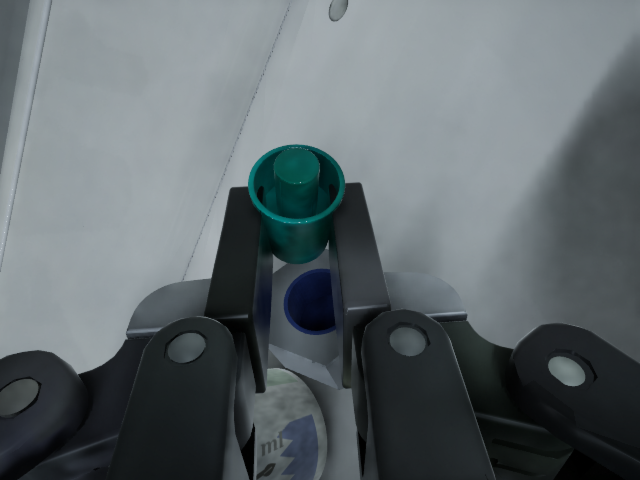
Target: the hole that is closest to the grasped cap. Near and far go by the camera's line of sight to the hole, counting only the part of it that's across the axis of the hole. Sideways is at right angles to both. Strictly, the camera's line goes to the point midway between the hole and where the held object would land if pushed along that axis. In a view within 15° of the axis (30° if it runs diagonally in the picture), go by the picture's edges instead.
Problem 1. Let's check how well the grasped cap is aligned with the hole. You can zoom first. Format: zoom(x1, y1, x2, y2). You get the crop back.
zoom(180, 70, 450, 340)
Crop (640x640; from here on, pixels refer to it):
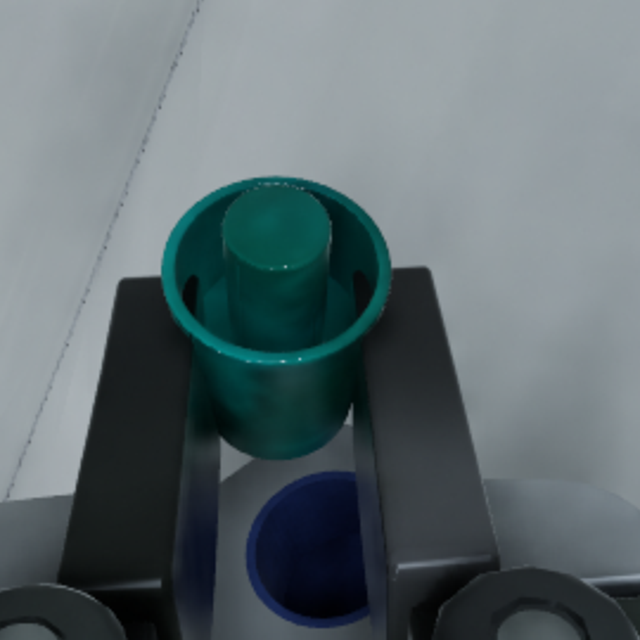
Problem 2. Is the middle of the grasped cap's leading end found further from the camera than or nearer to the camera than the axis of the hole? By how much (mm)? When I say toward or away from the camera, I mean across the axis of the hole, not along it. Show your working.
Leading end at [277, 394], hole at [328, 546]
Gap along the axis ≈ 29.1 mm
Pushed straight in, it lands at [330, 518]
Its miss has a component of 23.8 px further from the camera
Scale that way ≈ 7.15 px/mm
Offset = 23.8 / 7.15 = 3.3 mm
Answer: 3.3 mm further
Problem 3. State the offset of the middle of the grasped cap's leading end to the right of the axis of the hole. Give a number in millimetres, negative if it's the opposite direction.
1.7
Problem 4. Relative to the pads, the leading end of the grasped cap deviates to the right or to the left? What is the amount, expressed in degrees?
2° left
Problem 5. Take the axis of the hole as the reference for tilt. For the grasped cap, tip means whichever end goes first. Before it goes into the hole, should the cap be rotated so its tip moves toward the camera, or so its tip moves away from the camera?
It should be rotated so its tip moves toward the camera.
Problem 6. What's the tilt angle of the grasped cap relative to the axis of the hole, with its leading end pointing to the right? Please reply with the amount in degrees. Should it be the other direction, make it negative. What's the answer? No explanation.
-10
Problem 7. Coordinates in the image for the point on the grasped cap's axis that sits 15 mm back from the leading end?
[277, 314]
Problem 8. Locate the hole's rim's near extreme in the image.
[356, 611]
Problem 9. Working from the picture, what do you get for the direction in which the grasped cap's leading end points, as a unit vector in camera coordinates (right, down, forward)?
[-0.04, 0.47, 0.88]
